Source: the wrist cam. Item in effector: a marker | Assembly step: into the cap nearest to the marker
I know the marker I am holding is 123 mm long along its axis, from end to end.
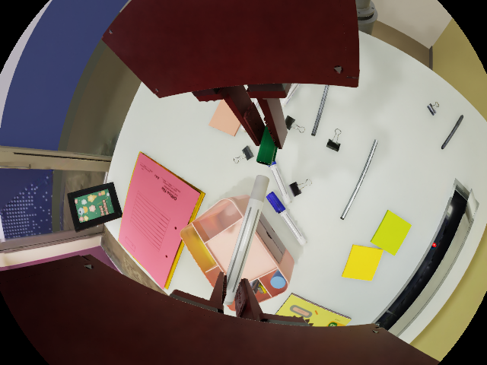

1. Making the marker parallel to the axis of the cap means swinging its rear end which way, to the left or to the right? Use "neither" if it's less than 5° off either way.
neither
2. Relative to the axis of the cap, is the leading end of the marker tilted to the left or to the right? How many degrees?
2° right
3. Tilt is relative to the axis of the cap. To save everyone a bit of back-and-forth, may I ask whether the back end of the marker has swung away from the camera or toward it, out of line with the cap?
Toward
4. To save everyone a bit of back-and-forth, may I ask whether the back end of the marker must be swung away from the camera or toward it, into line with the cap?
Away
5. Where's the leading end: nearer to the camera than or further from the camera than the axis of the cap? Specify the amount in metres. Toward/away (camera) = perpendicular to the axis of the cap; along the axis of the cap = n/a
Can't tell exactly from this view: somewhere between 0.022 m nearer and 0.006 m further. I'd look again from closer, or from another side.
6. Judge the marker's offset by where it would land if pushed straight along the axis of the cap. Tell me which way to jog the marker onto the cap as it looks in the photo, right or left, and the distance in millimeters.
Left, 3 millimeters
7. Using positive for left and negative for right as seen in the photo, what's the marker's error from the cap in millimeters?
-3 mm
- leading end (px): [263, 177]
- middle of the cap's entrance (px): [263, 163]
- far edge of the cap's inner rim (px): [263, 164]
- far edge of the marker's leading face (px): [262, 179]
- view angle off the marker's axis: 71°
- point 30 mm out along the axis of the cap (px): [256, 192]
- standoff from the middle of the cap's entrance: 0.014 m
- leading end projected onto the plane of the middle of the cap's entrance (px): [266, 163]
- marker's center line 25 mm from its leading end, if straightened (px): [256, 202]
